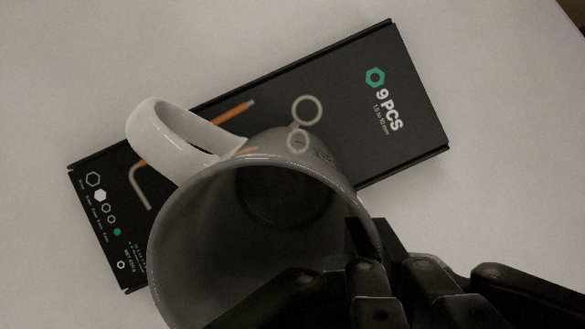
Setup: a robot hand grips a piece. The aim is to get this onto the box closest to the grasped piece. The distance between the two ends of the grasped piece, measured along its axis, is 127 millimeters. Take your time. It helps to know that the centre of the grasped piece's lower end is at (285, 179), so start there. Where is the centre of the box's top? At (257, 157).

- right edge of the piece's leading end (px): (339, 180)
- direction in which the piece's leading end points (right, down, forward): [0.04, -0.22, 0.97]
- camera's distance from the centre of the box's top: 27.8 cm
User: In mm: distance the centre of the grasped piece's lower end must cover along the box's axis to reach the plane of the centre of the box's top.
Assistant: Unclear from nearly end-on: probably 0 to 22 mm. A look from the side would settle it.
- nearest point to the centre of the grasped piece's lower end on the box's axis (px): (256, 157)
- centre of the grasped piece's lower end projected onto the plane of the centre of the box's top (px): (285, 179)
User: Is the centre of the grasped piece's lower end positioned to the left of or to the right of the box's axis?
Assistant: right
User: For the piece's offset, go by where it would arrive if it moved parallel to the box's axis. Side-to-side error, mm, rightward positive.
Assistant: 19.2 mm
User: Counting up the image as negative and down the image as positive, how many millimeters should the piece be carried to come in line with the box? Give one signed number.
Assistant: -14.4 mm
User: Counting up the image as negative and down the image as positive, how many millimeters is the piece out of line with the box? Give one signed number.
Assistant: +14.4 mm
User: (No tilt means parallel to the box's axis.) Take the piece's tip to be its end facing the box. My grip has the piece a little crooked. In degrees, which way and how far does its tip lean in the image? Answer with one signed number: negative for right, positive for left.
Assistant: -2.2°
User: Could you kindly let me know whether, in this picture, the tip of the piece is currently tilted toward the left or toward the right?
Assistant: The tip is tilted toward the right.
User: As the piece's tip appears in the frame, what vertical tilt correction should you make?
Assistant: Tip tilted down
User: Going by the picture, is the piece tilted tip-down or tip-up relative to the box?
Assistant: tip-up
